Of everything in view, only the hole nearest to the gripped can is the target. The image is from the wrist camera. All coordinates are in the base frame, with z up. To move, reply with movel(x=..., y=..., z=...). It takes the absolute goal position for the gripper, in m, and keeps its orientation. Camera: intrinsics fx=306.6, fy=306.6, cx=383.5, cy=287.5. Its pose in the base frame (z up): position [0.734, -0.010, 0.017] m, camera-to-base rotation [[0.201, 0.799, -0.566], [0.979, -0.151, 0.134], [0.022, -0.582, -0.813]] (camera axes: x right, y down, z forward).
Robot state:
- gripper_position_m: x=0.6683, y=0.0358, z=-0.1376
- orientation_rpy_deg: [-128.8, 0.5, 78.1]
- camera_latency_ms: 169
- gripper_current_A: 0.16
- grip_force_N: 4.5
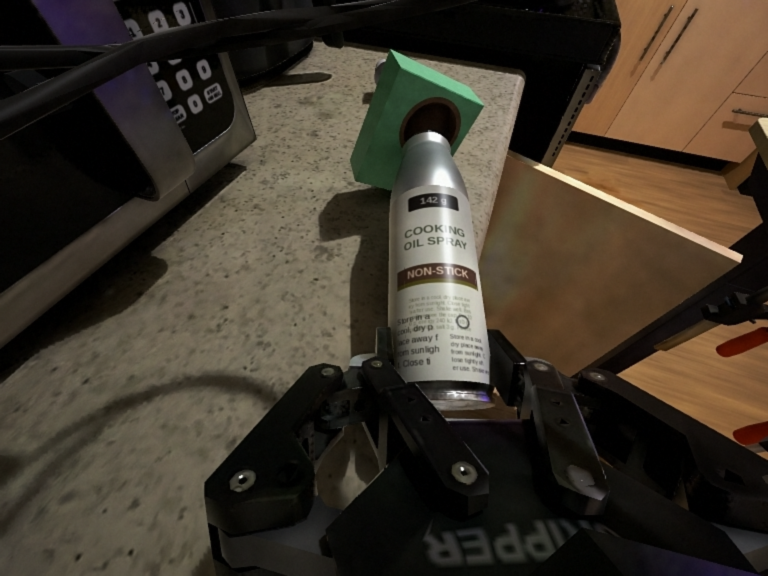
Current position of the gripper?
x=0.6683, y=0.0358, z=-0.1376
